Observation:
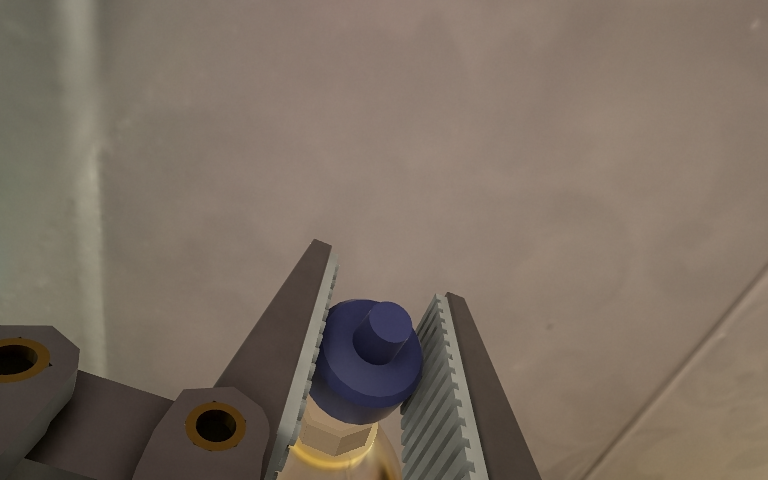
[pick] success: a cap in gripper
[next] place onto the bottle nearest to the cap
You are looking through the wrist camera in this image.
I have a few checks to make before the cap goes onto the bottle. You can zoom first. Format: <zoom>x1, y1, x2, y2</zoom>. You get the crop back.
<zoom>240, 210, 510, 480</zoom>
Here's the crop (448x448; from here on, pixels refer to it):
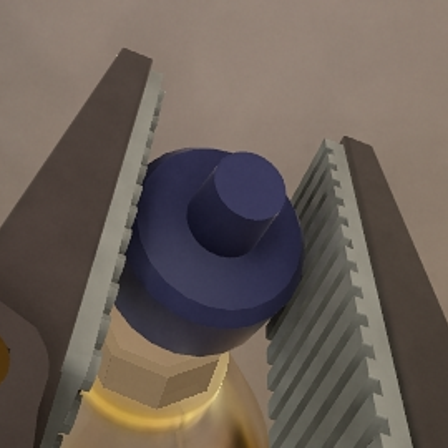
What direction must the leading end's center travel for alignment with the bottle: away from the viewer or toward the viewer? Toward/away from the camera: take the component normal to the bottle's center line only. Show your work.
Leading end at (192, 263), bottle at (164, 311)
Gap along the axis ≈ 6.4 mm
Pushed straight on, it lands at (182, 294)
Its miss has a component of 22.6 px away from the viewer
Scale that way ≈ 5.74 px/mm
Offset = 22.6 / 5.74 = 3.9 mm
=> Toward
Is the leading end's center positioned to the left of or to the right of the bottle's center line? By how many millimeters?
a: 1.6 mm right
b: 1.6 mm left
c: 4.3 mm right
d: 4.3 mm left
a
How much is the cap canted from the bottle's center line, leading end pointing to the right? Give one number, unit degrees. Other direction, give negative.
-9
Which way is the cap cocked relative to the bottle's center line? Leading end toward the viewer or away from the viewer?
Away
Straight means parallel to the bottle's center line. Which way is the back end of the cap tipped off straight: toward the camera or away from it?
The back end is tipped toward the camera.
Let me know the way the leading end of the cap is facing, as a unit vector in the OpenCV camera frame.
[-0.35, 0.62, 0.70]
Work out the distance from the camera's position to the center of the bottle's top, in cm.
10.9 cm
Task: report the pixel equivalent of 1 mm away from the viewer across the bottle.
5.9
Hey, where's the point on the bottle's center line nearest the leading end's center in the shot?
(174, 280)
